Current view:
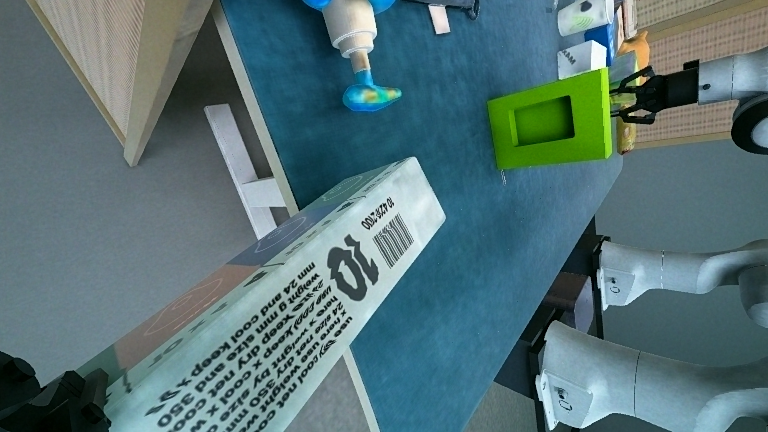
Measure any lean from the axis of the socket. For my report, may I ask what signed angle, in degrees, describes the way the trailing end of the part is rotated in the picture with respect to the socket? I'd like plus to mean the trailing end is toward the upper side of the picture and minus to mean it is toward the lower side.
-12°
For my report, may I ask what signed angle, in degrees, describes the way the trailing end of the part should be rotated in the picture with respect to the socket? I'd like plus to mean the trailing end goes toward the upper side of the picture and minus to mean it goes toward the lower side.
+12°
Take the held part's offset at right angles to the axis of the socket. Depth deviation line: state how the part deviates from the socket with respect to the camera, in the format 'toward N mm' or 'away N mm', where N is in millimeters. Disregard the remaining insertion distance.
away 8.6 mm
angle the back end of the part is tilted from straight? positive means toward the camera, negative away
+3°
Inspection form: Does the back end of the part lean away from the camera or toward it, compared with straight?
The back end leans 3° toward the camera.
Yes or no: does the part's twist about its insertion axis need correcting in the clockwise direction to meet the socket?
Yes
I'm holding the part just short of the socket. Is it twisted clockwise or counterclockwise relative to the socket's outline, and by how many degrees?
Counterclockwise, 6 degrees.
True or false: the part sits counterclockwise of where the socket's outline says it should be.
True.
